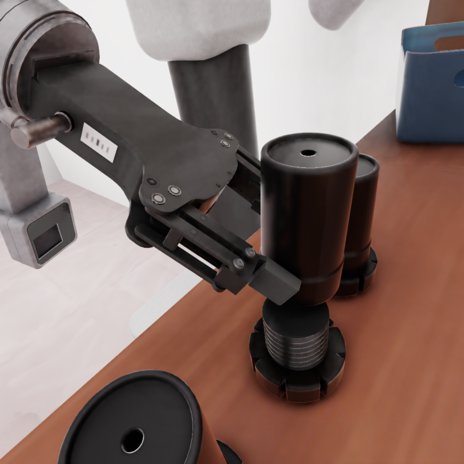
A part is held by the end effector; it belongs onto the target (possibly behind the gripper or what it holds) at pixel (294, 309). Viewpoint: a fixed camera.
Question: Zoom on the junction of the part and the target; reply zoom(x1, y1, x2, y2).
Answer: zoom(130, 130, 410, 410)
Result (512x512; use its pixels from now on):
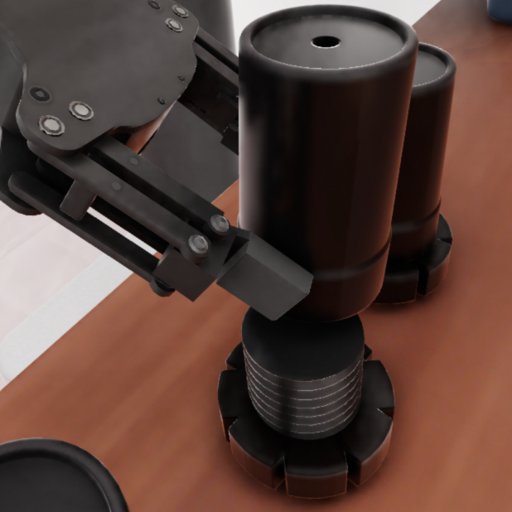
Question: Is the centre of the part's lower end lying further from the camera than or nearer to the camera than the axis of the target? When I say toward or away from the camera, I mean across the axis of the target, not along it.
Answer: Further
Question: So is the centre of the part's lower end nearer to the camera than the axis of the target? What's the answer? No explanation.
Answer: No
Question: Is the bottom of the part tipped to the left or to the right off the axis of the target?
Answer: Left
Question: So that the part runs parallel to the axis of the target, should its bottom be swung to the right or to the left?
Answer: Right
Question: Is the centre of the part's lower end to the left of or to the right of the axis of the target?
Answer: Right
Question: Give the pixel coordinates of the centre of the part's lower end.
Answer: [309, 267]
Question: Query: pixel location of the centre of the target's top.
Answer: [301, 328]
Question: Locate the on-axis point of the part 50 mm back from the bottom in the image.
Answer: [319, 127]
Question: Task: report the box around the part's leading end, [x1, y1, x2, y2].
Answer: [238, 221, 383, 323]
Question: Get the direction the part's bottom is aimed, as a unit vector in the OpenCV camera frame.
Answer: [0.08, 0.79, 0.60]
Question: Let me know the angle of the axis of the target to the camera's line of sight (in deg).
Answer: 39 degrees
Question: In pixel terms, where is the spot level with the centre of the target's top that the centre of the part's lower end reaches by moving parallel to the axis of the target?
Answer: [309, 285]
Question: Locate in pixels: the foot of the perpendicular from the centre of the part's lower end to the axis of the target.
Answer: [300, 310]
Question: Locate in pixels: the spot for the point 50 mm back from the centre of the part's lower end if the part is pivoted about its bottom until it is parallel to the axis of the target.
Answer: [307, 127]
